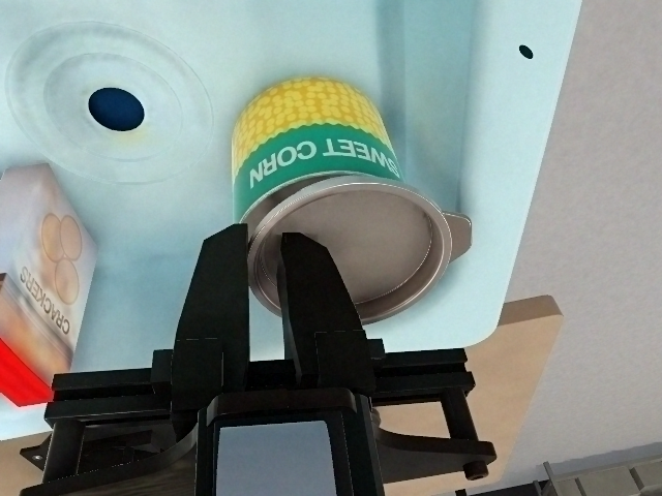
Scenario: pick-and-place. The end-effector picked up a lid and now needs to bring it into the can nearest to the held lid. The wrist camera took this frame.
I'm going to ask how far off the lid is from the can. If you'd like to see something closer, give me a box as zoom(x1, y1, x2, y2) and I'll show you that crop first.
zoom(190, 70, 520, 400)
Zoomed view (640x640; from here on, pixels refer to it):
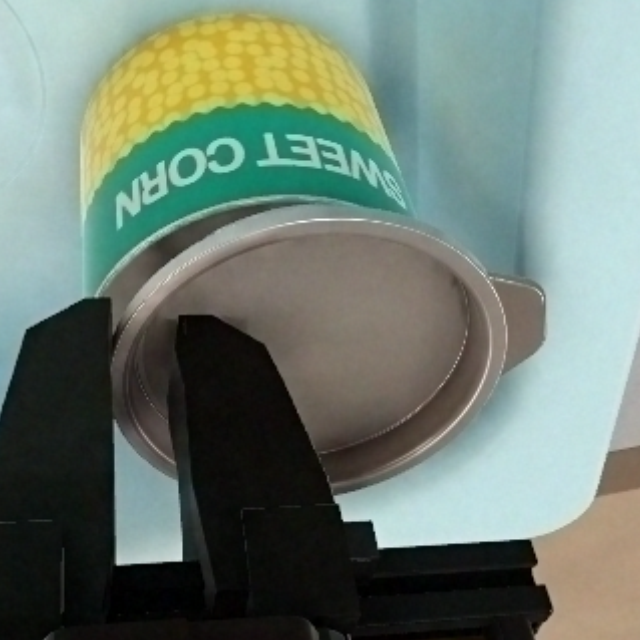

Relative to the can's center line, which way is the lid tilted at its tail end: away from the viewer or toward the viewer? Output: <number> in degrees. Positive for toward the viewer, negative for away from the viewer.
+4

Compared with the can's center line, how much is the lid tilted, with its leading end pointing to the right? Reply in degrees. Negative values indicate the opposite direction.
0

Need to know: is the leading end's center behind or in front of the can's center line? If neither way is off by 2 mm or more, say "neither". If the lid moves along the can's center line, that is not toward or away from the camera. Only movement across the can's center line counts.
In front

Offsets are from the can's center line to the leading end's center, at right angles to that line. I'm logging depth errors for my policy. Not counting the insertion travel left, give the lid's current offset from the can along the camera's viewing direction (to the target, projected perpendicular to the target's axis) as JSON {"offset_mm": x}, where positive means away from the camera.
{"offset_mm": -3.1}

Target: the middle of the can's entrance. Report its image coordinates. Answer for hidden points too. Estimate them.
(267, 338)

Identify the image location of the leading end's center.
(302, 341)

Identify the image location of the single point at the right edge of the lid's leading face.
(468, 306)

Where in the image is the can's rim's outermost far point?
(290, 438)

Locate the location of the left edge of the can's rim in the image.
(98, 374)

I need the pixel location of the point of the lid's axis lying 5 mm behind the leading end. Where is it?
(307, 363)

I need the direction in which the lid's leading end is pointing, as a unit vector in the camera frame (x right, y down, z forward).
[-0.13, -0.69, 0.71]

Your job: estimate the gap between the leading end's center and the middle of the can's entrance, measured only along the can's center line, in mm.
5.0

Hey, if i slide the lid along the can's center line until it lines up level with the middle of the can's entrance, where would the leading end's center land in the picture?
(297, 319)

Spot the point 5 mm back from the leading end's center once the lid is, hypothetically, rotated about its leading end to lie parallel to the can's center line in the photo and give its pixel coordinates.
(307, 364)

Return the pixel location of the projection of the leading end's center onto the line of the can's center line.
(271, 360)
